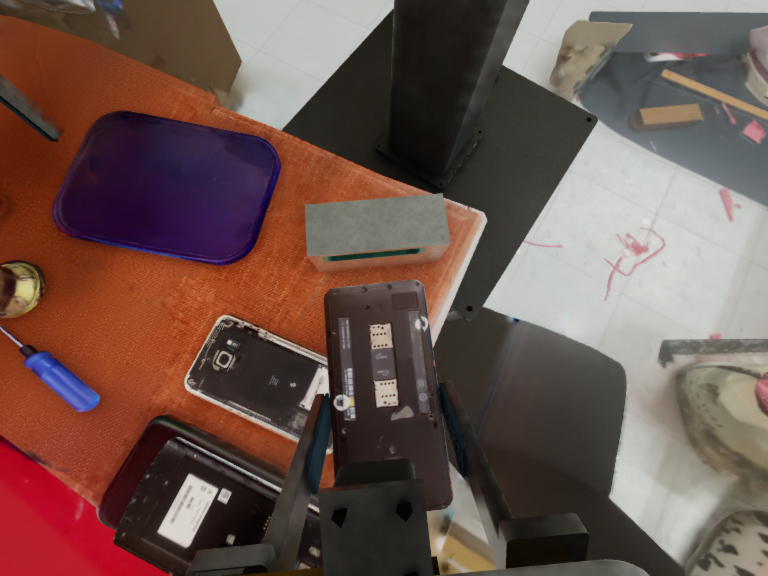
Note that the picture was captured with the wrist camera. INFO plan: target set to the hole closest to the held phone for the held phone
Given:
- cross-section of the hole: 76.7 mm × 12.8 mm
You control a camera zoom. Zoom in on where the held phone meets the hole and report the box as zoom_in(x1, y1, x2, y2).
zoom_in(190, 130, 570, 510)
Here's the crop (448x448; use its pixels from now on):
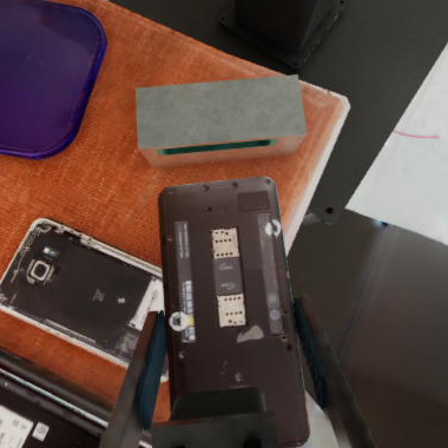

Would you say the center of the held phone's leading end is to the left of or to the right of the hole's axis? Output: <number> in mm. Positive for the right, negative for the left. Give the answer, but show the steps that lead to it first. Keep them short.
Leading end at [216, 182], hole at [217, 147]
Gap along the axis ≈ 30.8 mm
Pushed straight in, it lands at [211, 135]
Its miss has a component of 4.4 px to the left
Scale that way ≈ 1.48 px/mm
Offset = 4.4 / 1.48 = 3.0 mm
Answer: -3.0
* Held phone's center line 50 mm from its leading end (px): [224, 264]
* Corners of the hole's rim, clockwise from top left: [161, 149], [271, 139], [269, 145], [164, 155]
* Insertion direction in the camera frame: [-0.10, -0.97, 0.21]
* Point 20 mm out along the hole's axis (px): [219, 174]
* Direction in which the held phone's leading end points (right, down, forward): [-0.11, -0.97, 0.21]
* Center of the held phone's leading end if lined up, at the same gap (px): [221, 189]
